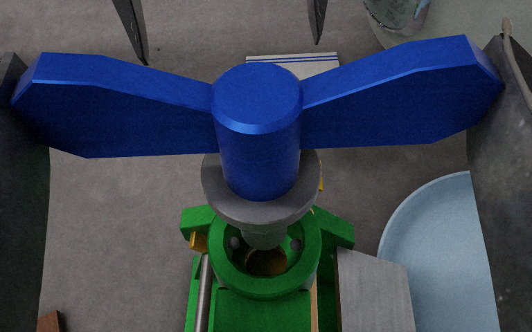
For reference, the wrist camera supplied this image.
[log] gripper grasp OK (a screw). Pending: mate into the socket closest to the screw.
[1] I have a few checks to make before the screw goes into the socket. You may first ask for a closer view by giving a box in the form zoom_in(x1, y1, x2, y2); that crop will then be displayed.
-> zoom_in(150, 90, 380, 320)
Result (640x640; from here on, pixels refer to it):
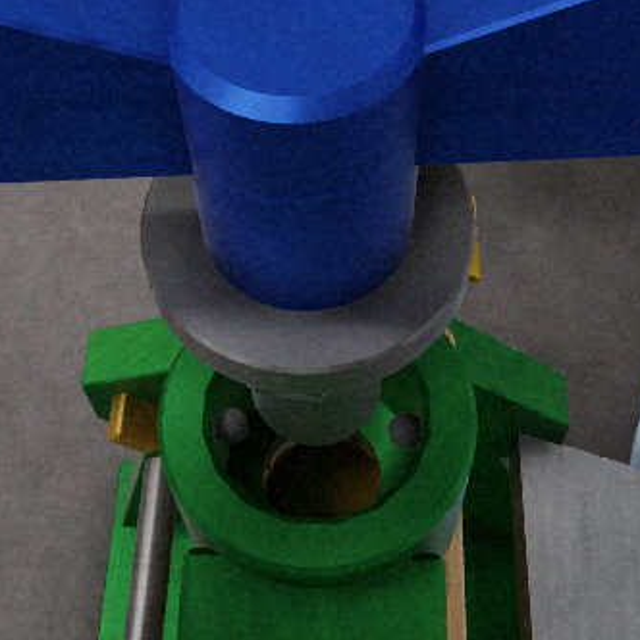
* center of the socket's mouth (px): (316, 411)
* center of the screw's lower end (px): (317, 390)
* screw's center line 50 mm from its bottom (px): (297, 33)
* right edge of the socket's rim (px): (424, 404)
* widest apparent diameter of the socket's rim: 216 px
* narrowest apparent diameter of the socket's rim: 199 px
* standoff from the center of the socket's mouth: 0.3 mm
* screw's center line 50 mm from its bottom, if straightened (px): (295, 32)
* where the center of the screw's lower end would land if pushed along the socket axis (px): (317, 392)
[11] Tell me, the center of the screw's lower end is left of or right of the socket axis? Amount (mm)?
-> right, 0.2 mm
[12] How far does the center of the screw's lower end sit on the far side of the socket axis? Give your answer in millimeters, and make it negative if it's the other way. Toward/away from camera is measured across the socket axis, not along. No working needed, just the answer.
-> 2.0
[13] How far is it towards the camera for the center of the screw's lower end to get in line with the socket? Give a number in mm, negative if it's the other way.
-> 2.0
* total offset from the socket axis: 2.0 mm
